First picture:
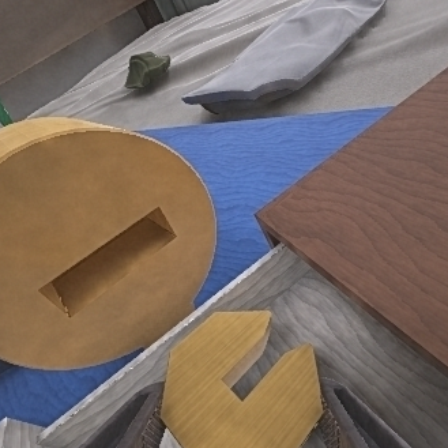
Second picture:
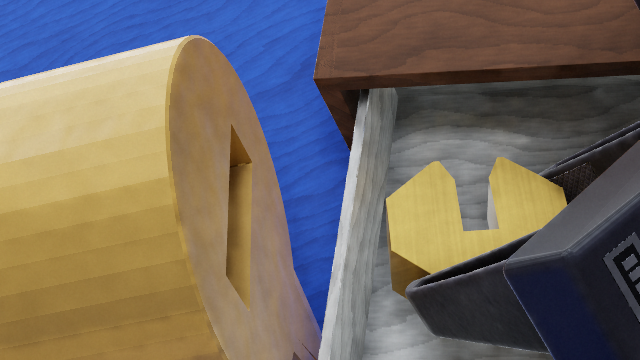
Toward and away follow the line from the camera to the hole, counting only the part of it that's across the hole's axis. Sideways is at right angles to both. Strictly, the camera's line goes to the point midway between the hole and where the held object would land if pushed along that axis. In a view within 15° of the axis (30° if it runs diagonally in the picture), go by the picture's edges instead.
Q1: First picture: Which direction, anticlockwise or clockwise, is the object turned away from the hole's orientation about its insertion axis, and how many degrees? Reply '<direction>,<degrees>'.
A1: clockwise,8
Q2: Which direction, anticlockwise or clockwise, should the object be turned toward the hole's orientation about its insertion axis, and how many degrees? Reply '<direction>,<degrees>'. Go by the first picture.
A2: anticlockwise,8
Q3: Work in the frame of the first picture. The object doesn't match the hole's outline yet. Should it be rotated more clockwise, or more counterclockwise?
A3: It should be rotated more counterclockwise.
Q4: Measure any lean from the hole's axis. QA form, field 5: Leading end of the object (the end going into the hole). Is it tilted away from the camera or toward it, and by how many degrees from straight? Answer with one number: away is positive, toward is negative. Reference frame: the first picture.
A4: -14°
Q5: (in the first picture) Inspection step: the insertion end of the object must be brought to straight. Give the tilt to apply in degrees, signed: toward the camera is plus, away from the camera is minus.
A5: -14°
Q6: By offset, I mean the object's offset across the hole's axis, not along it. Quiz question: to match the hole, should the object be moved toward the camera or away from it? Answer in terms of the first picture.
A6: Toward it
